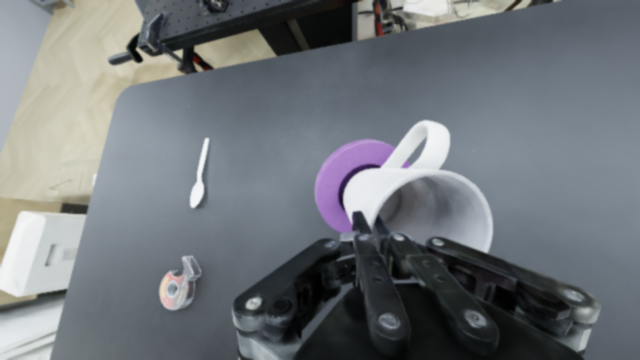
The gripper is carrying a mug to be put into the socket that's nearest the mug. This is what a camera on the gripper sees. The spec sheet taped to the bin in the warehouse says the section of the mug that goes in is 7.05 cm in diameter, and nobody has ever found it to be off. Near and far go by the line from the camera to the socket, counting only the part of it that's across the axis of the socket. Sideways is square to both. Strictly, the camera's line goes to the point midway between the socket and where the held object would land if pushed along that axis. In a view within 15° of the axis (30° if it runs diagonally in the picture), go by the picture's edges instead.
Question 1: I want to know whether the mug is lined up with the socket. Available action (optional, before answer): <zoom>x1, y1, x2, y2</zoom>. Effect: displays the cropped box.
<zoom>270, 110, 480, 320</zoom>
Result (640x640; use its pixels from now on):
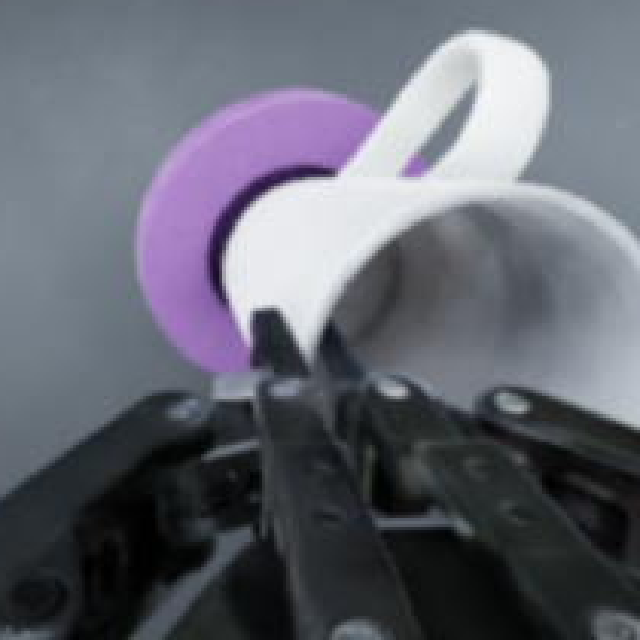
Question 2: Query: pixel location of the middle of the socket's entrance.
[294, 250]
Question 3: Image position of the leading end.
[311, 267]
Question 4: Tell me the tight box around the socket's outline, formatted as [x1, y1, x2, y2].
[207, 164, 378, 329]
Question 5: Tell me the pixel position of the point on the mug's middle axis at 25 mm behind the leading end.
[332, 281]
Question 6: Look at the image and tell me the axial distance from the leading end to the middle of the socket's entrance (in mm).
12.0 mm
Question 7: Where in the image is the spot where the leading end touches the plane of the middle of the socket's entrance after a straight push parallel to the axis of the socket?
[299, 255]
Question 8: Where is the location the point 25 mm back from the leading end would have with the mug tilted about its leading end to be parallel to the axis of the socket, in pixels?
[338, 296]
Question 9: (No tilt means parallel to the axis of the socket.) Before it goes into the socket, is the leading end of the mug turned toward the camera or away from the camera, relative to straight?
away
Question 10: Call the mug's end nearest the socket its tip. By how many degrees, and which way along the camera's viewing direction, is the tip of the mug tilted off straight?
13.6° away from the camera
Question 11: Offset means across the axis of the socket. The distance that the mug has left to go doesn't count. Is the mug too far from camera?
Yes
